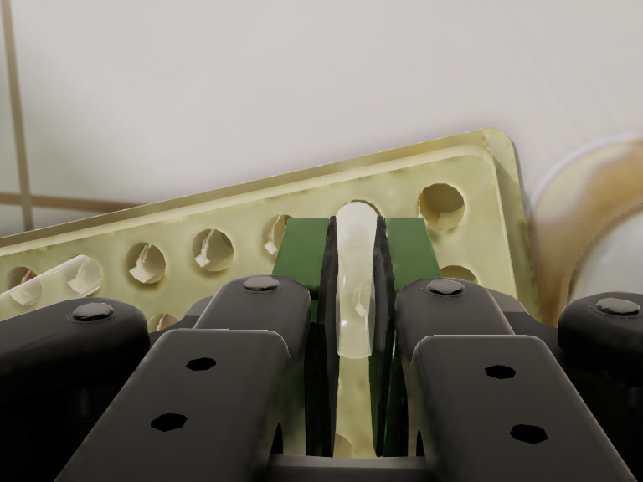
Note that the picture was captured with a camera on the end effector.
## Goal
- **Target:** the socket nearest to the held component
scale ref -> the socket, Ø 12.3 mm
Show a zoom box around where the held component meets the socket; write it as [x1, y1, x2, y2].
[240, 160, 400, 320]
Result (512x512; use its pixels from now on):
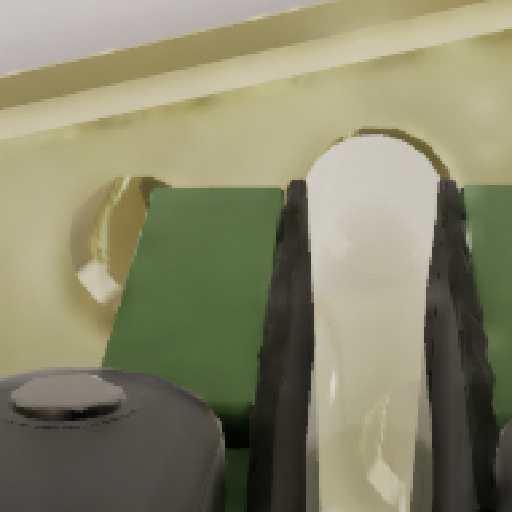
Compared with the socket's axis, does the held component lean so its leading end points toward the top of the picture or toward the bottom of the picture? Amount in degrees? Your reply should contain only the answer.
0 degrees
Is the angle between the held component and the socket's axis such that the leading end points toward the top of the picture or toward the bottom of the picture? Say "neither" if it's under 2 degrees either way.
neither
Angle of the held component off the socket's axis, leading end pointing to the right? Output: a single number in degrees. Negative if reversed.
-11
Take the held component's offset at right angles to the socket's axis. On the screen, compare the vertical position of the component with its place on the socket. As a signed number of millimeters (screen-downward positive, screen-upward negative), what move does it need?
+0.7 mm
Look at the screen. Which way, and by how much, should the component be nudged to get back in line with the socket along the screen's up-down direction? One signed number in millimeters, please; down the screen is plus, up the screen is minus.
+0.7 mm
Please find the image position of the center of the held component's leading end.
(372, 203)
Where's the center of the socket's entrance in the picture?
(381, 200)
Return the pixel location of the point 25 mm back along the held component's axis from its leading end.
(371, 294)
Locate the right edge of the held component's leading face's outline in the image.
(445, 204)
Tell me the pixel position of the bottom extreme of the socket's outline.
(379, 274)
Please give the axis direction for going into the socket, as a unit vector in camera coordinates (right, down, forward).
[0.24, -0.26, 0.94]
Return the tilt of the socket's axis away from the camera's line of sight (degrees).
18
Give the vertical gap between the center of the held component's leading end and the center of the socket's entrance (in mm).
3.6
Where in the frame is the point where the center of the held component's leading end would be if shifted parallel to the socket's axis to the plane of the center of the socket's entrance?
(381, 192)
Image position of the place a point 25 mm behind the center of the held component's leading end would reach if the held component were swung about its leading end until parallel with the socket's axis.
(302, 288)
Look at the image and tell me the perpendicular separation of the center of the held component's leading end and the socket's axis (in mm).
0.7
